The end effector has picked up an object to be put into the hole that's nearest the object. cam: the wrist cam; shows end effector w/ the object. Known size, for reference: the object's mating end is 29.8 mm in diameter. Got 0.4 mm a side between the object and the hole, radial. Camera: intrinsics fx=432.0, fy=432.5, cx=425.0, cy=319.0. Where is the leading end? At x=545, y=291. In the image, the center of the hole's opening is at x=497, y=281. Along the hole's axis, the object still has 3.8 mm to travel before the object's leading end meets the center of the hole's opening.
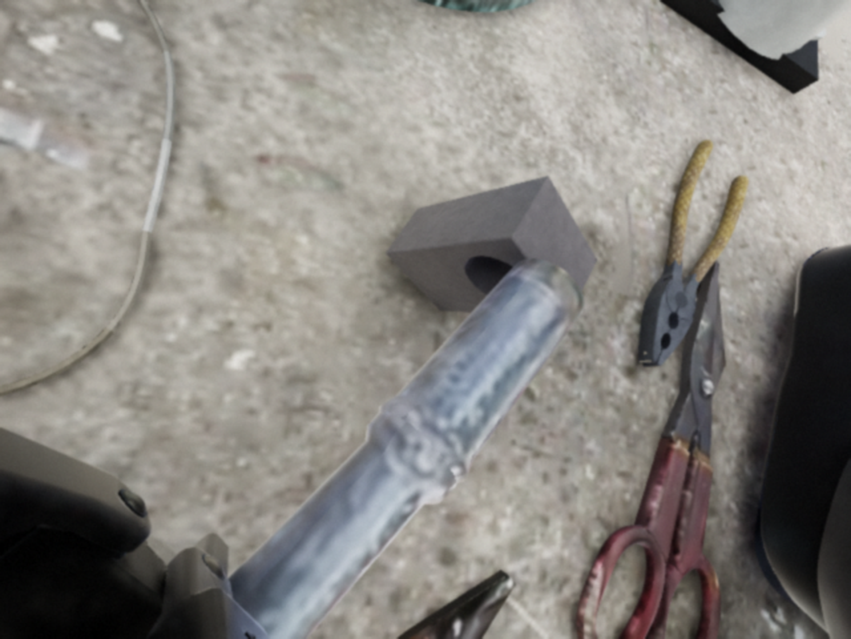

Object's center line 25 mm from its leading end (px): x=508, y=337
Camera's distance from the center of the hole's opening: 18.0 cm
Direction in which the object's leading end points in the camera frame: [0.62, -0.65, 0.44]
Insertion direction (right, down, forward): [0.50, -0.79, 0.35]
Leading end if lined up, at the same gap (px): x=493, y=288
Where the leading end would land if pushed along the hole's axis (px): x=549, y=283
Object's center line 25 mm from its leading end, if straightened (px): x=515, y=347
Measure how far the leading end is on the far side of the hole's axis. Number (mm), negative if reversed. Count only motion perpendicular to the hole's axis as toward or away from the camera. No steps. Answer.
-16
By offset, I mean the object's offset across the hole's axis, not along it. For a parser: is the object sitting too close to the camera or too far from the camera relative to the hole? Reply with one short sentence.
It is too close to the camera.
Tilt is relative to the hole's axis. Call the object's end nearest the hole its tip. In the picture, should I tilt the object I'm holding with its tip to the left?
Yes
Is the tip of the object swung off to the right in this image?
Yes.
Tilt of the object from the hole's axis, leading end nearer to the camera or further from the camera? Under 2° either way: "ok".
Further
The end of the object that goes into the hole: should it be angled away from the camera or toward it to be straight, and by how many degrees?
Toward the camera, 8°
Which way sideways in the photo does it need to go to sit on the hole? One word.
left
